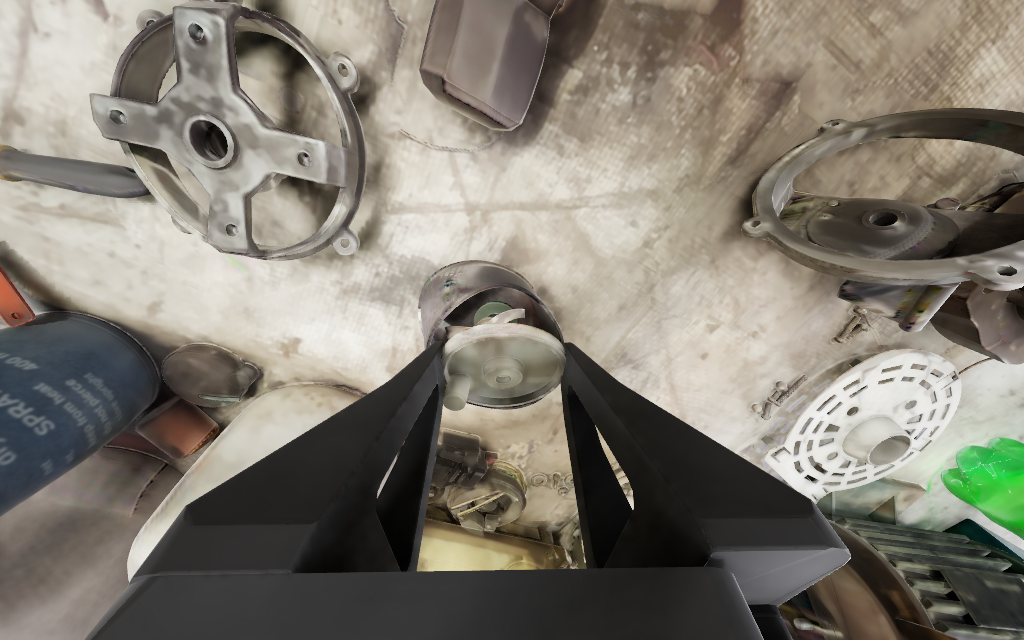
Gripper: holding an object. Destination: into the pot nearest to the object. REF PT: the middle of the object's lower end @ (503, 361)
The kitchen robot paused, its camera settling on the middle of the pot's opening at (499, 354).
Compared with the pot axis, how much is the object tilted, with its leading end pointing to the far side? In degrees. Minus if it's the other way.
-18

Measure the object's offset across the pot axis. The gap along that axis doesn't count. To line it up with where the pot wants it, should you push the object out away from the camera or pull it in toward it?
Push out
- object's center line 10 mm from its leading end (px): (504, 385)
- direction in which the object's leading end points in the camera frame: [-0.04, -0.72, 0.69]
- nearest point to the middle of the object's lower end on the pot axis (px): (503, 411)
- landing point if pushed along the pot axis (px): (499, 311)
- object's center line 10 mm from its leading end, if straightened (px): (504, 378)
